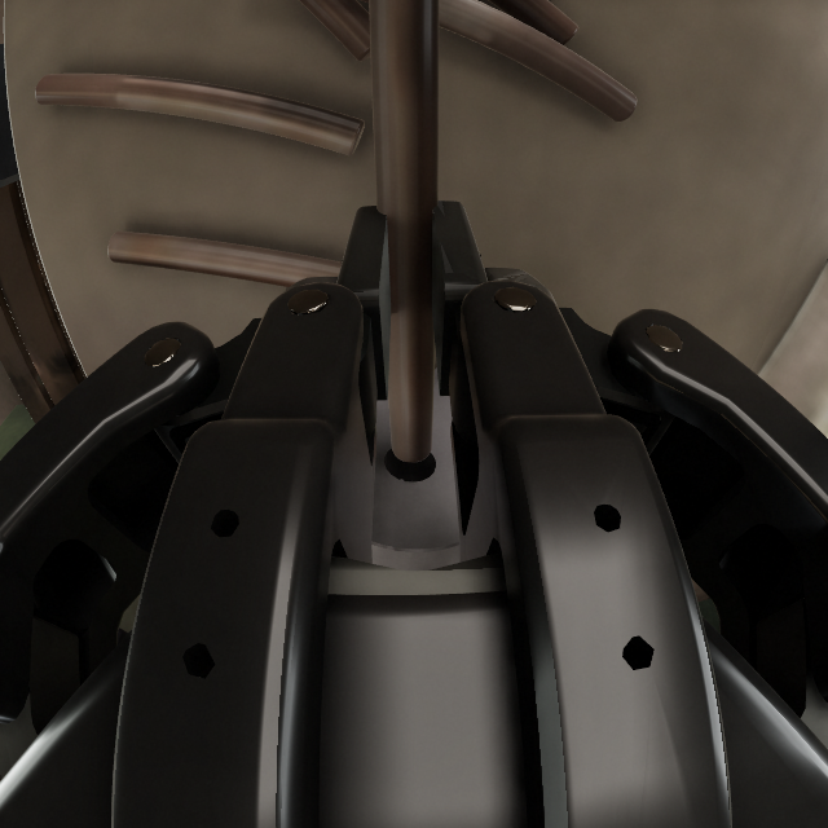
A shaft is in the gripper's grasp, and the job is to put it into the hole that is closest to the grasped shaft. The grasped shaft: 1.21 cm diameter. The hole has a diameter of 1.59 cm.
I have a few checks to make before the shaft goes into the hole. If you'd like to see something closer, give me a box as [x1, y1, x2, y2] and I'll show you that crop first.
[340, 330, 520, 510]
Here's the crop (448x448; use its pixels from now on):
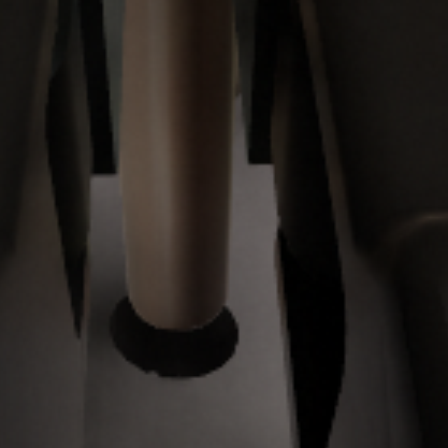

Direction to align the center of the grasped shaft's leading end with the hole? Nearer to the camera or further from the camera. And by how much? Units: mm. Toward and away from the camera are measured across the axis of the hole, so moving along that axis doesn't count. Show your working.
Leading end at (178, 296), hole at (174, 328)
Gap along the axis ≈ 4.2 mm
Pushed straight in, it lands at (174, 319)
Its miss has a component of 9.5 px further from the camera
Scale that way ≈ 5.89 px/mm
Offset = 9.5 / 5.89 = 1.6 mm
Answer: nearer, 1.6 mm

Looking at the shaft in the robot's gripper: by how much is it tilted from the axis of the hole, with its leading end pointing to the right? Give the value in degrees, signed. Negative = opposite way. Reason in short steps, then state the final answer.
Leading end at (178, 296)
30 mm back along its center line: (174, 99)
If it were straight, that would be at (210, 92)
The difference has a component of 33.7 px to the left
At about 9.79 px/mm, that's 33.7 / 9.79 = 3.4 mm
Its back end leans asin(3.4 / 30) = 7° that way, so its leading end points to the right
Answer: 7

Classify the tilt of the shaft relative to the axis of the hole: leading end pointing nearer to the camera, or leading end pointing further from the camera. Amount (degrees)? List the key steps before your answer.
If it were straight, the shaft would be seen about 45° from end-on
It's seen about 42° from end-on
Its back end leans 45 - 42 = 3° nearer to the camera, so its leading end points further from the camera
Answer: further, 3°

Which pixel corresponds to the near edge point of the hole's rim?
(166, 378)

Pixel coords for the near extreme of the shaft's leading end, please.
(172, 334)

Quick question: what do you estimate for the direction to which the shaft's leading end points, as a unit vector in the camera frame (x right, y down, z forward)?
[0.01, 0.72, 0.69]

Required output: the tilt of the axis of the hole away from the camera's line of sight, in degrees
43°
